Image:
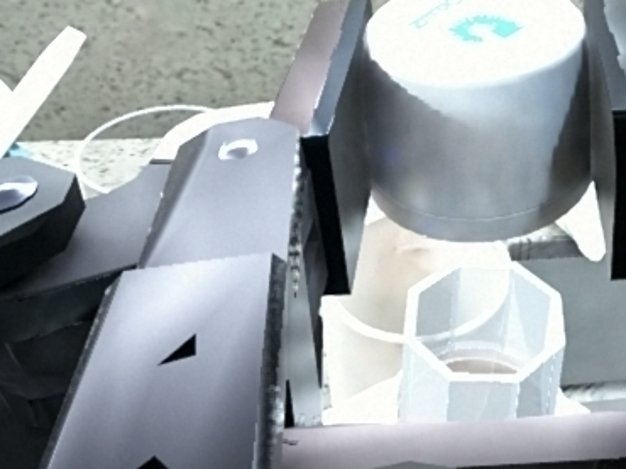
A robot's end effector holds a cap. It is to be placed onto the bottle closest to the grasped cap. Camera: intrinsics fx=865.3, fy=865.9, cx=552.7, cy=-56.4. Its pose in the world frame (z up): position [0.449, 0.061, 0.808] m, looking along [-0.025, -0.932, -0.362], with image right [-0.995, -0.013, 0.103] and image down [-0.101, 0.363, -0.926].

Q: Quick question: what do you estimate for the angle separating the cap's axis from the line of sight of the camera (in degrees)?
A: 53 degrees
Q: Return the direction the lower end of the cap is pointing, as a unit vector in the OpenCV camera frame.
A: [0.01, 0.92, 0.39]
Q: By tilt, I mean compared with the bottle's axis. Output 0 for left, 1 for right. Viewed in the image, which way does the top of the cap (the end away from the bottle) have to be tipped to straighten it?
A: 1
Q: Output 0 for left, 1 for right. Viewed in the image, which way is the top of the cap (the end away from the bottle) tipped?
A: 0
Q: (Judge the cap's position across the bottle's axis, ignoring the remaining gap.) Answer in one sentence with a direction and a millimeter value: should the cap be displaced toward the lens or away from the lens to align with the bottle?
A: It should be displaced 4 mm away from the lens.
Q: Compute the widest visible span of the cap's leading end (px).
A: 228 px
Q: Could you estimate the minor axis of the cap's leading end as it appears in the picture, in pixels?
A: 141 px
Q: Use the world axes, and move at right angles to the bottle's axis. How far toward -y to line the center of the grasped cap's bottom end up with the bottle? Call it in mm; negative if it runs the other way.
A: 4
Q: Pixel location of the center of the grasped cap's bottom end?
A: [482, 165]
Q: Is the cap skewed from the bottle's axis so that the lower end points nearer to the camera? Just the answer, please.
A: no
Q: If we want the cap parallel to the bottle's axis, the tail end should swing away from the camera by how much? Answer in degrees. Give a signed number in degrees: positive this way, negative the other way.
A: 2
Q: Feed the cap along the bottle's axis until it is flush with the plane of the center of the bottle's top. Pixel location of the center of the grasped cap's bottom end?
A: [467, 336]
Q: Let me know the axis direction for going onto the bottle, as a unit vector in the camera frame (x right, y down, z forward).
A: [-0.10, 0.93, 0.36]
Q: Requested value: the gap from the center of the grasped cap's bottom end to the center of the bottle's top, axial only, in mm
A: 32 mm
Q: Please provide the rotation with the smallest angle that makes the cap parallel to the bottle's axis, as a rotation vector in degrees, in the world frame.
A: [2, -6, 0]
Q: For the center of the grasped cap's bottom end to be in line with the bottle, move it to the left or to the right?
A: right
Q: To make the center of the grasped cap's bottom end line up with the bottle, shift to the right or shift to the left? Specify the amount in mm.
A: right, 3 mm
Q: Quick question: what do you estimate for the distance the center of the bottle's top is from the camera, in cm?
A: 15.3 cm
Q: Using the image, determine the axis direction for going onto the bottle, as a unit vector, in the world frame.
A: [0.00, 0.00, -1.00]
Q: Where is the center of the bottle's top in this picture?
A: [485, 316]
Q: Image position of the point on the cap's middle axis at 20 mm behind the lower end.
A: [476, 43]
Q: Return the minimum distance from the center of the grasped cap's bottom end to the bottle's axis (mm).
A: 5 mm
